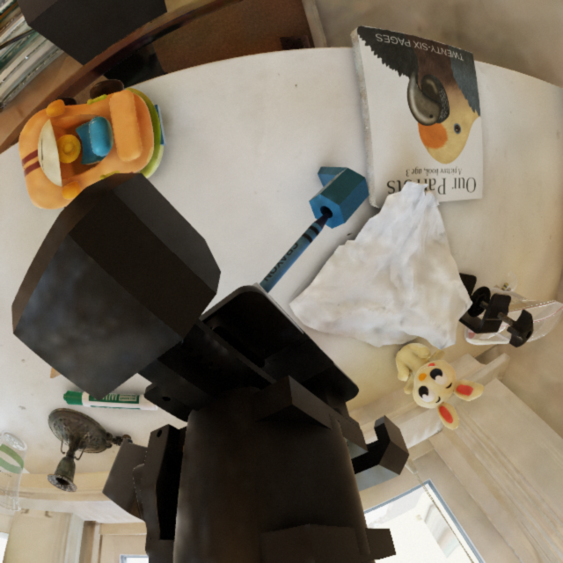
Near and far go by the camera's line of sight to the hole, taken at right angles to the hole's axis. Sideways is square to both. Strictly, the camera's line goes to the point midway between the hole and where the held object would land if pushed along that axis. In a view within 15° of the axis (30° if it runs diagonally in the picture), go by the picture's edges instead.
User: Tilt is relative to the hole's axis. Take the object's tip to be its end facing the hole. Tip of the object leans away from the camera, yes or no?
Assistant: No

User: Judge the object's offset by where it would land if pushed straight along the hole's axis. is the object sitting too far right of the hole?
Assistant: yes

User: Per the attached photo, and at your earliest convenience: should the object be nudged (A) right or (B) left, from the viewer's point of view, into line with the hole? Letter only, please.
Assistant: B
